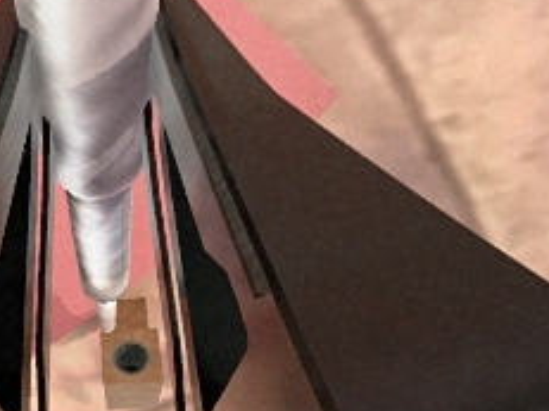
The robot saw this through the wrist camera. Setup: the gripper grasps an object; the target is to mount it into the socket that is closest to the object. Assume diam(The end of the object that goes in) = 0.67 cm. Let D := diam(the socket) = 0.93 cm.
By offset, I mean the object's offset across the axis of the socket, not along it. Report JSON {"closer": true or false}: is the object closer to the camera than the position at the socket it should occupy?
{"closer": false}
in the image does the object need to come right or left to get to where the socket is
right
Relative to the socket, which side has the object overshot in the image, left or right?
Left
